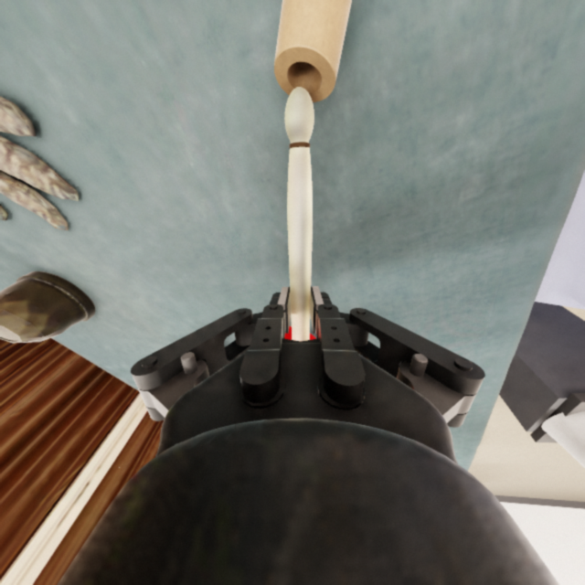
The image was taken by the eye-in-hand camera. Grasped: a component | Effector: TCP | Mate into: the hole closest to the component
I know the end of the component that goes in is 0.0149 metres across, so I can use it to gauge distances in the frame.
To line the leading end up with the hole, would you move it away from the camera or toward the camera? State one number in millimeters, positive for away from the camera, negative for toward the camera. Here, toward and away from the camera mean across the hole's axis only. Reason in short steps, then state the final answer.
Leading end at [299, 87], hole at [304, 79]
Gap along the axis ≈ 1.6 mm
Pushed straight in, it lands at [299, 83]
Its miss has a component of 5.6 px away from the camera
Scale that way ≈ 1.77 px/mm
Offset = 5.6 / 1.77 = 3.2 mm
Answer: -3.2
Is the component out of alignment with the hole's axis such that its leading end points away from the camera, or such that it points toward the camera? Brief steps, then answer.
If it were straight, the component would be seen about 57° from end-on
It's seen about 73° from end-on
Its back end leans 73 - 57 = 16° away from the camera, so its leading end points toward the camera
Answer: Toward
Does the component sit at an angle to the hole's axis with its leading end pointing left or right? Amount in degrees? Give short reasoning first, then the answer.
Leading end at [299, 87]
50 mm back along its center line: [299, 202]
If it were straight, that would be at [281, 199]
The difference has a component of 19.9 px right
At about 1.73 px/mm, that's 19.9 / 1.73 = 11.5 mm
Its back end leans asin(11.5 / 50) = 13° that way, so its leading end points left
Answer: Left, 13 deg
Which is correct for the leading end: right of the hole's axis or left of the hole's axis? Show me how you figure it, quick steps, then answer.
Leading end at [299, 87], hole at [304, 79]
Gap along the axis ≈ 1.6 mm
Pushed straight in, it lands at [299, 83]
Its miss has a component of 3.9 px left
Scale that way ≈ 2.17 px/mm
Offset = 3.9 / 2.17 = 1.8 mm
Answer: Left
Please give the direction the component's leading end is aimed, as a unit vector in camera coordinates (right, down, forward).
[-0.03, -0.86, -0.51]
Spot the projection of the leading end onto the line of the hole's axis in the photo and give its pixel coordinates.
[303, 83]
